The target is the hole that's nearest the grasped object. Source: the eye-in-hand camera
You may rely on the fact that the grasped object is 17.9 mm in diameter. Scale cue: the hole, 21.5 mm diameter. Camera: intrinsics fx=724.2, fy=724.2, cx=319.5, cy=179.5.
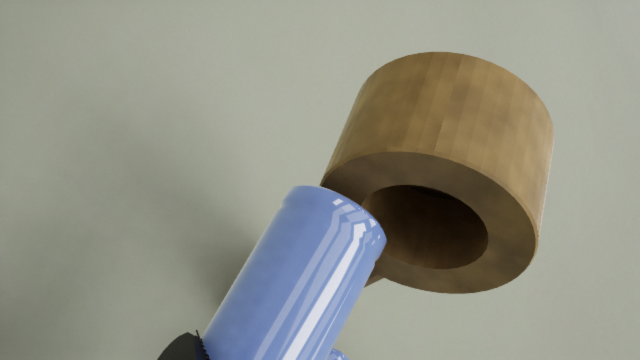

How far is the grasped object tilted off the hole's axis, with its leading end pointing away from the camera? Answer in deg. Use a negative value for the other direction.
-15
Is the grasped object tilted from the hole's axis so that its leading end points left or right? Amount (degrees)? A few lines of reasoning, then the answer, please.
Leading end at (339, 213)
20 mm back along its center line: (279, 321)
If it were straight, that would be at (298, 317)
The difference has a component of 19.9 px left
At about 6.73 px/mm, that's 19.9 / 6.73 = 3.0 mm
Its rear end leans asin(3.0 / 20) = 9° that way, so its leading end points right
Answer: Right, 9 degrees
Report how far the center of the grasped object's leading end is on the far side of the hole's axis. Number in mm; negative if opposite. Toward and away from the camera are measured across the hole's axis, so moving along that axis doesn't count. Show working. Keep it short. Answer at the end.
Leading end at (339, 213), hole at (422, 229)
Gap along the axis ≈ 3.6 mm
Pushed straight in, it lands at (345, 197)
Its miss has a component of 6.2 px closer to the camera
Scale that way ≈ 3.67 px/mm
Offset = 6.2 / 3.67 = 1.7 mm
Answer: -1.7
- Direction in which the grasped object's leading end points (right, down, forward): [0.46, -0.81, 0.36]
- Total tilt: 18 degrees
